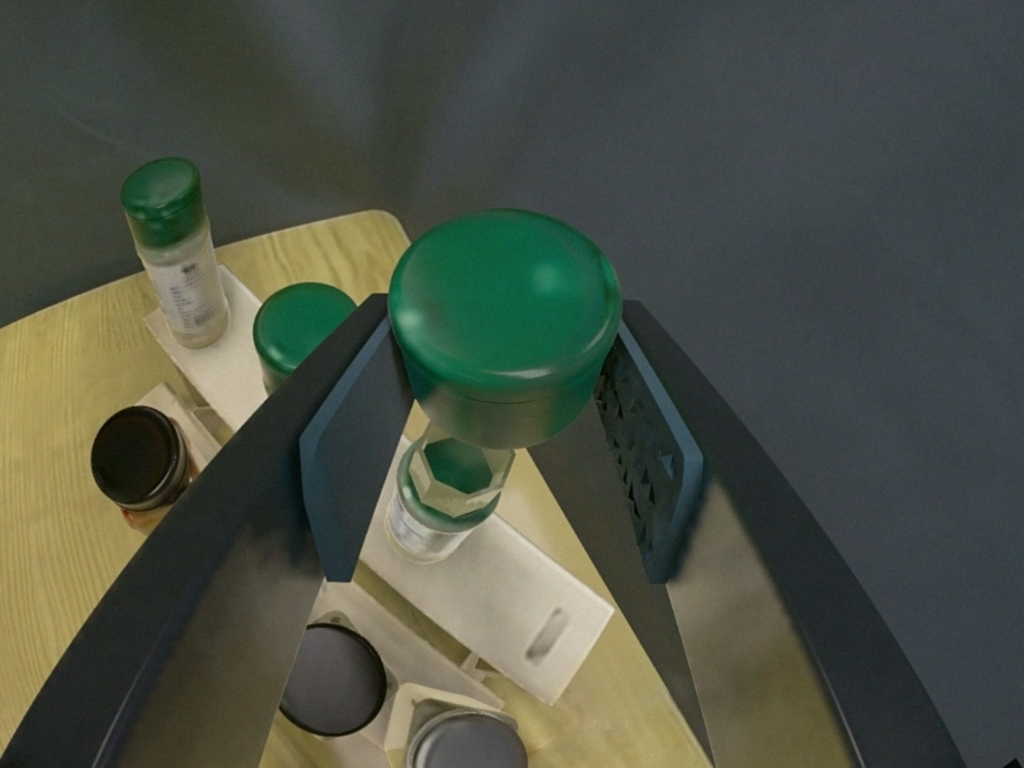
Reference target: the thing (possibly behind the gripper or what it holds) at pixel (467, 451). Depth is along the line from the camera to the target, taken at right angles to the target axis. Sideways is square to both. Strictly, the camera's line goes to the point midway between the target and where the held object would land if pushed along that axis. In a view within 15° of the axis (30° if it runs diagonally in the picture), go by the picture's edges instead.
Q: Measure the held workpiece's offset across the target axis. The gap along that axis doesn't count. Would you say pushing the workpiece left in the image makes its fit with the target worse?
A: Yes
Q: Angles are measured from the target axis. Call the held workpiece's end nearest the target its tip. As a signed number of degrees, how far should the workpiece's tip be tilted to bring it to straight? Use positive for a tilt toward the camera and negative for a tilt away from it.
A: +7°
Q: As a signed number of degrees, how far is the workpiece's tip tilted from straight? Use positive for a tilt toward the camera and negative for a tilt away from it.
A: -7°
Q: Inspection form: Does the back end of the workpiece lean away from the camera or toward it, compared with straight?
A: The back end leans 7° toward the camera.
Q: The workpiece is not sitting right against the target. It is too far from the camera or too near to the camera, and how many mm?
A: Too near to the camera, by 7 mm.
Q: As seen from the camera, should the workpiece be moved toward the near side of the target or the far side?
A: far
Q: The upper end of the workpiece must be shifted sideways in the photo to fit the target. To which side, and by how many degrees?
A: Right, 13°
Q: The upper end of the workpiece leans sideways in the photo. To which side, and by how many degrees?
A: Left, 13°
